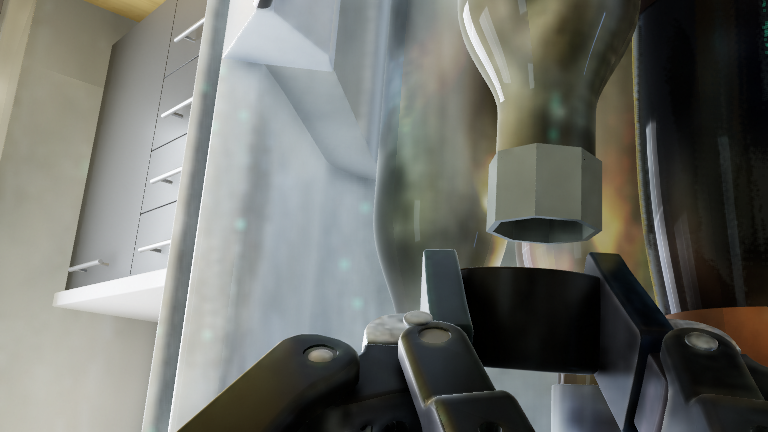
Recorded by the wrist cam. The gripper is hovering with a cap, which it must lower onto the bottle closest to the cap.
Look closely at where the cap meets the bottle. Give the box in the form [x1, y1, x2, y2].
[390, 130, 660, 400]
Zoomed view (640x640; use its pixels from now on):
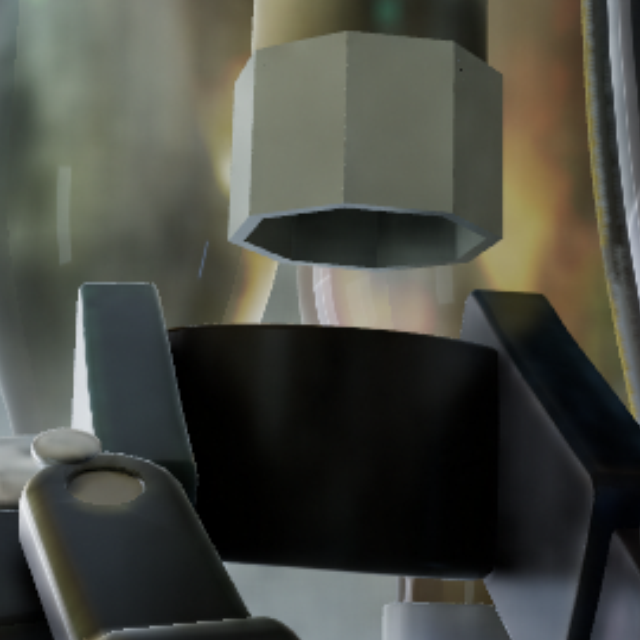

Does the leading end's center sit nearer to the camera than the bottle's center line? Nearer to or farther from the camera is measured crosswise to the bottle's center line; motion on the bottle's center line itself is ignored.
yes

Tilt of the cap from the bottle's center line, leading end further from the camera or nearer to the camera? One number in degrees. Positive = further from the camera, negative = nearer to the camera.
-5
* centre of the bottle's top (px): [360, 241]
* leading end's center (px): [325, 342]
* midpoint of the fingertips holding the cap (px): [296, 386]
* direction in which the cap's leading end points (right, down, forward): [0.07, -0.98, 0.16]
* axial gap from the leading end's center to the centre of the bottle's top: 11.3 mm
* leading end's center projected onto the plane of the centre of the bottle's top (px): [327, 220]
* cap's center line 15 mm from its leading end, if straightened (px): [322, 510]
